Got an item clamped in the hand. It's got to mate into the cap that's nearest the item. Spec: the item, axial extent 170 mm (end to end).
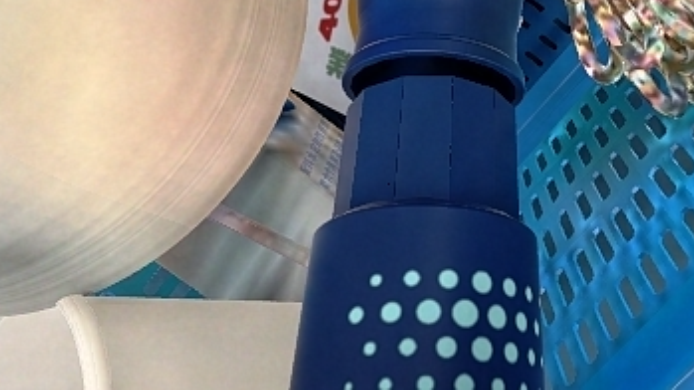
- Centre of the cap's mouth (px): (434, 92)
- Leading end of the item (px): (433, 118)
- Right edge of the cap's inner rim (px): (516, 97)
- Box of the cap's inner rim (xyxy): [350, 55, 516, 121]
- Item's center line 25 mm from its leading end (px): (428, 217)
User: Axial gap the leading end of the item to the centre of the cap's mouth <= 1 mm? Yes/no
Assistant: No
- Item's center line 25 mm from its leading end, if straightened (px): (426, 220)
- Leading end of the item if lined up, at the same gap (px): (432, 125)
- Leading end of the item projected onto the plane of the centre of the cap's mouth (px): (435, 84)
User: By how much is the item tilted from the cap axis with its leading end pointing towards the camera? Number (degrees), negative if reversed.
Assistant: -7
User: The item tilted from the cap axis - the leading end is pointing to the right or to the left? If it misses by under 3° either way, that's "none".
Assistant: none
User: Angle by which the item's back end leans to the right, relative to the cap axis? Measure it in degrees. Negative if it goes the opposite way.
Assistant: 1
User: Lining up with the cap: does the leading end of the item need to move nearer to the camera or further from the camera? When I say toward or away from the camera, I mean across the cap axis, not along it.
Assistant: Further
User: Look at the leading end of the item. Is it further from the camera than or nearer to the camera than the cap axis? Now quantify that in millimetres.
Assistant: 5.2 mm nearer
